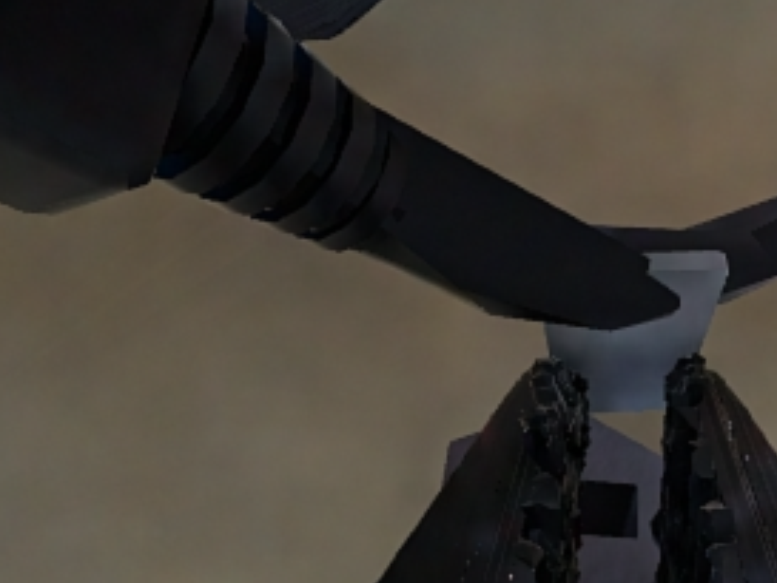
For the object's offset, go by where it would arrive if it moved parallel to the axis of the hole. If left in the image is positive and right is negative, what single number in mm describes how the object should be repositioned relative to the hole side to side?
+4 mm

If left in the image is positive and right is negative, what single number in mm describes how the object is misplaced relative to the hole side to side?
-4 mm

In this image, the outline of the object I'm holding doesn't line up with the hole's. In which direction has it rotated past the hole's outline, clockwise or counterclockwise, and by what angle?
Counterclockwise, 6°.

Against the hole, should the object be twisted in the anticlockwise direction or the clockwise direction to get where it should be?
clockwise

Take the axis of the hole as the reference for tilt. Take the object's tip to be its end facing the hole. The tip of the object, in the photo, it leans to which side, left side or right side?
right

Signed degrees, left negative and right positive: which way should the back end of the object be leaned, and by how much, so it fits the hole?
+3°

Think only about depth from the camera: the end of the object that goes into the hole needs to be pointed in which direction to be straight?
Toward the camera

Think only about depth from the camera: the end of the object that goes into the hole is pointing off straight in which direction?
Away from the camera

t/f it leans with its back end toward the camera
true

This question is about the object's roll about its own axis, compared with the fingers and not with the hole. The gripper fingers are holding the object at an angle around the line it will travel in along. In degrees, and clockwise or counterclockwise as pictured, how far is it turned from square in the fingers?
5 degrees, counterclockwise

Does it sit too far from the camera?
Yes.

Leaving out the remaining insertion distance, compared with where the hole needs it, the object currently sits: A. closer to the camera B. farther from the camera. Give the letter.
B
